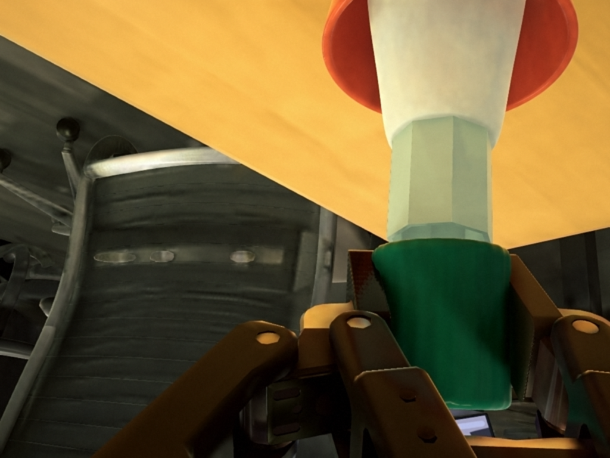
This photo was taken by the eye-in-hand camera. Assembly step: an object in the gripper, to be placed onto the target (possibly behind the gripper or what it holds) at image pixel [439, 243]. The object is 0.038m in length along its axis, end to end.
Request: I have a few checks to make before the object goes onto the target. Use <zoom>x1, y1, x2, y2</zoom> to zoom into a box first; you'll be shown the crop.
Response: <zoom>290, 110, 610, 430</zoom>
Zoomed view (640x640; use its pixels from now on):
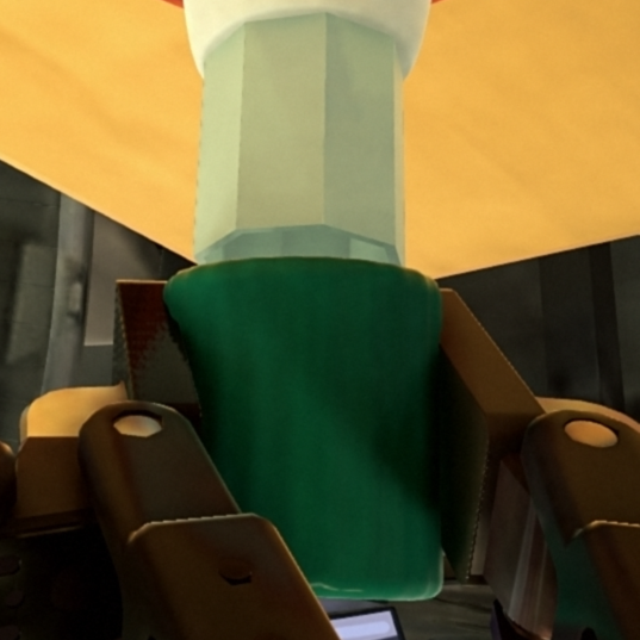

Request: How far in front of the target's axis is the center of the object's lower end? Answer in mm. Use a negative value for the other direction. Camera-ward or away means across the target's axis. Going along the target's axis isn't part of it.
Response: 10.6

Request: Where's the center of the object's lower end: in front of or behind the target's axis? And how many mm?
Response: 10.6 mm in front

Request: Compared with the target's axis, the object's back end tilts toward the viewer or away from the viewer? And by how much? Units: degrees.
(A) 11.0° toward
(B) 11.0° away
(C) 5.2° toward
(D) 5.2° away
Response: B

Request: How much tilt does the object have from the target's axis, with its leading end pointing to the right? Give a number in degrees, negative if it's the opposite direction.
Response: -0.9

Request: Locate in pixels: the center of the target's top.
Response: (298, 268)

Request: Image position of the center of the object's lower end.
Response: (299, 281)

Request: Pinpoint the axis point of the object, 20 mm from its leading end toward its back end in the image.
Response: (299, 439)

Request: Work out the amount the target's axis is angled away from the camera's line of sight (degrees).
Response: 67.1

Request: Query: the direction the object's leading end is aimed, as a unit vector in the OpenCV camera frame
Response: [0.05, -0.97, 0.22]

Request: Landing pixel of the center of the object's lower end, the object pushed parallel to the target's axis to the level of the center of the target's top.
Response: (300, 236)

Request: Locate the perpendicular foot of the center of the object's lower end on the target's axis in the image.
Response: (297, 311)

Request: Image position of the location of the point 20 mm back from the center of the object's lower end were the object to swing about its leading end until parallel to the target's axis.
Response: (296, 433)

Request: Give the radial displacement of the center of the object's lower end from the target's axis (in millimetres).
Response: 10.6
